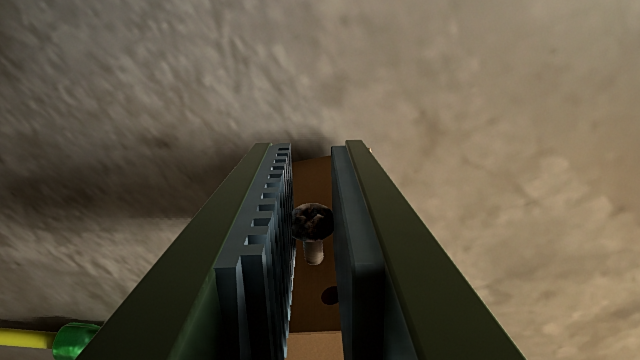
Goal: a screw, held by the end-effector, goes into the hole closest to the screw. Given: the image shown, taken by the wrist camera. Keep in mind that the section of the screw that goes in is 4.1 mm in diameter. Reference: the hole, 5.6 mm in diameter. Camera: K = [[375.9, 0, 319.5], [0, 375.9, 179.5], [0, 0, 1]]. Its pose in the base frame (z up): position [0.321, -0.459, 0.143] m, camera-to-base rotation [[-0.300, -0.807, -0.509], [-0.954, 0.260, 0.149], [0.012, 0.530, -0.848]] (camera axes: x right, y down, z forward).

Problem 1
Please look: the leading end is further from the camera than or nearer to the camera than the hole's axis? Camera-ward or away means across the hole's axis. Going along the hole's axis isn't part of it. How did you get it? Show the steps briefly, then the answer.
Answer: Leading end at (314, 258), hole at (332, 295)
Gap along the axis ≈ 15.3 mm
Pushed straight in, it lands at (333, 302)
Its miss has a component of 7.5 px nearer to the camera
Scale that way ≈ 3.16 px/mm
Offset = 7.5 / 3.16 = 2.4 mm
=> nearer

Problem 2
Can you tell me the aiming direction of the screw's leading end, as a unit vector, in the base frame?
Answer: [-0.96, 0.25, -0.09]

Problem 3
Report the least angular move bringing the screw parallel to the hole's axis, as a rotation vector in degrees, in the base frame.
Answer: [0, 5, 15]

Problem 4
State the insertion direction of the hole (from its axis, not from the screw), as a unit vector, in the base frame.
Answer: [-1.00, 0.00, 0.00]

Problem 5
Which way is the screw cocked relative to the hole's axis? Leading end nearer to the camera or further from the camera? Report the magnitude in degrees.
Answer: 9° further

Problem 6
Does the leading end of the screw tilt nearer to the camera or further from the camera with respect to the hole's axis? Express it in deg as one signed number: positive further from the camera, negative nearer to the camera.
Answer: 9

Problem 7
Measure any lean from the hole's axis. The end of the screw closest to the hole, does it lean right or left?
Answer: It leans left.

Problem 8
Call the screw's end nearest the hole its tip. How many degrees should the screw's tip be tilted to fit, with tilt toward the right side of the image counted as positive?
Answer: 13°

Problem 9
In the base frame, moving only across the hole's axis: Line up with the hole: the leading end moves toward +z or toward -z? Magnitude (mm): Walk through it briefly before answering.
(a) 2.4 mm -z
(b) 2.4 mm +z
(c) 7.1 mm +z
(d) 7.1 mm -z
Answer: Move to the right ≈ 0.4 mm, along [0.00, -0.96, -0.28]
Move further from the camera ≈ 2.4 mm, along [0.00, 0.28, -0.96]
z: 0.4 × -0.28 + 2.4 × -0.96 = -2.4 mm
=> a
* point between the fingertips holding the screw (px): (310, 197)
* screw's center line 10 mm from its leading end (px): (311, 225)
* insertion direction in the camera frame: [0.30, 0.81, 0.51]
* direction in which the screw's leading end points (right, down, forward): [0.05, 0.80, 0.60]
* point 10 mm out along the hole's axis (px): (319, 267)
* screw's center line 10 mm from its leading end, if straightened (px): (299, 224)
